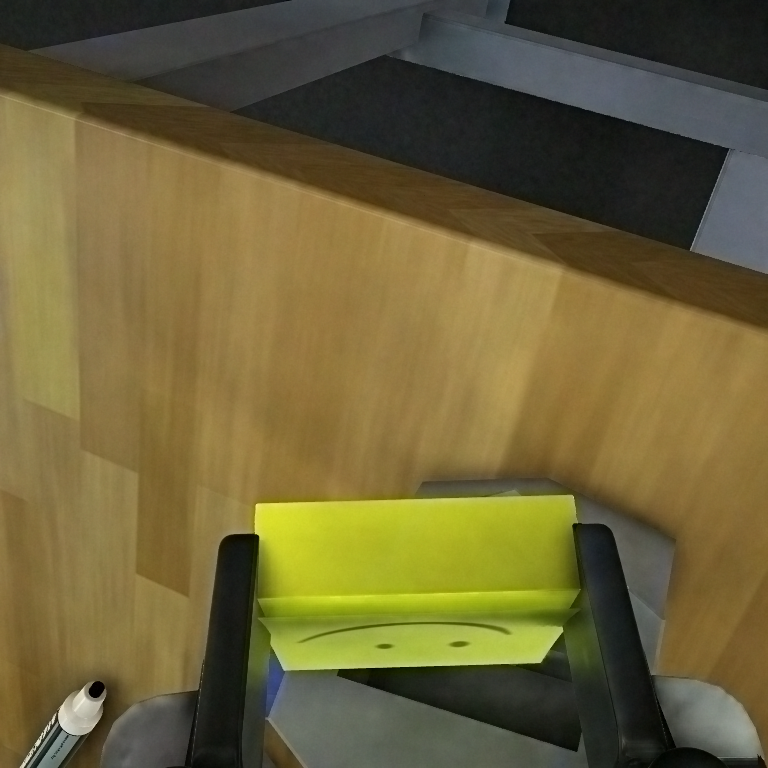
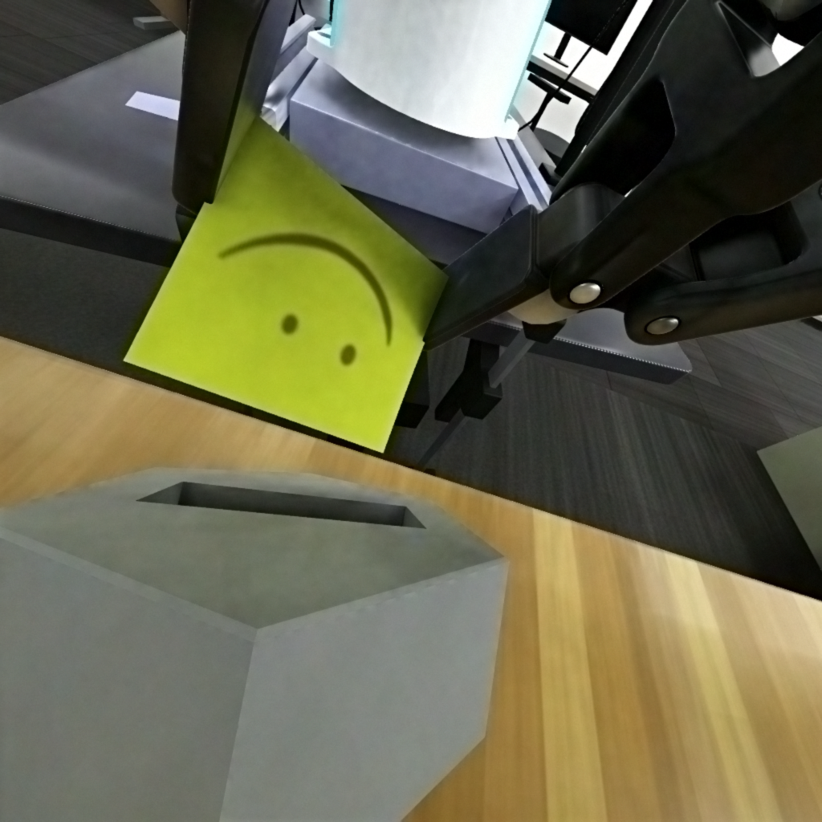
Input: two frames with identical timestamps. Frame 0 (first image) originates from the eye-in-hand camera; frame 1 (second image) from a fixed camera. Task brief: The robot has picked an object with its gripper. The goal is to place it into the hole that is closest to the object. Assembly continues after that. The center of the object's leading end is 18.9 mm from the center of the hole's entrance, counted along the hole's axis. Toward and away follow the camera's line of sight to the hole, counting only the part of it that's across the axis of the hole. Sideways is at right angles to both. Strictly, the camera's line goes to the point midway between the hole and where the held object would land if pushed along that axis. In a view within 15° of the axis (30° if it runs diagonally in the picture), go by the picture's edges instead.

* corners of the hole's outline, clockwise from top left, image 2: (135, 500), (182, 481), (406, 506), (426, 528)
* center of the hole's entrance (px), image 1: (463, 669)
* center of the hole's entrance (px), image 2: (300, 504)
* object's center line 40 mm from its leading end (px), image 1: (415, 564)
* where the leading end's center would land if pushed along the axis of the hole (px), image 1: (424, 651)
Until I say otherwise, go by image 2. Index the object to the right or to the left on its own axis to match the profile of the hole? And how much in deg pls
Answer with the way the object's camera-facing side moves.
left, 20 degrees
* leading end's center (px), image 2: (273, 414)
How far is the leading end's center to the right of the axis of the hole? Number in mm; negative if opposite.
-9.3
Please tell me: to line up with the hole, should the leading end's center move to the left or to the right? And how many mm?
right, 9.3 mm
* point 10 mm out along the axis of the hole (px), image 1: (457, 657)
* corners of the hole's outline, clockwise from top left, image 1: (364, 597), (596, 662), (577, 752), (336, 675)
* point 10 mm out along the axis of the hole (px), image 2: (308, 460)
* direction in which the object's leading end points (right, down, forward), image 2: [-0.33, 0.93, -0.15]
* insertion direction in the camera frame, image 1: [0.19, 0.52, 0.83]
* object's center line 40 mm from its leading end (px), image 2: (338, 261)
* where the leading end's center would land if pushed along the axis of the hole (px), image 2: (256, 498)
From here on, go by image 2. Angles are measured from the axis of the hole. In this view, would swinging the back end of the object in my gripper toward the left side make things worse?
No
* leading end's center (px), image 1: (410, 626)
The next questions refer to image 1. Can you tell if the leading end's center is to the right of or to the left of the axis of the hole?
left
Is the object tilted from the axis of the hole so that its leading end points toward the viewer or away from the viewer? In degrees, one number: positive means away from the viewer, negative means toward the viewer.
6
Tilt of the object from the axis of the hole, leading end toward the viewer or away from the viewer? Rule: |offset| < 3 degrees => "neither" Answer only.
away
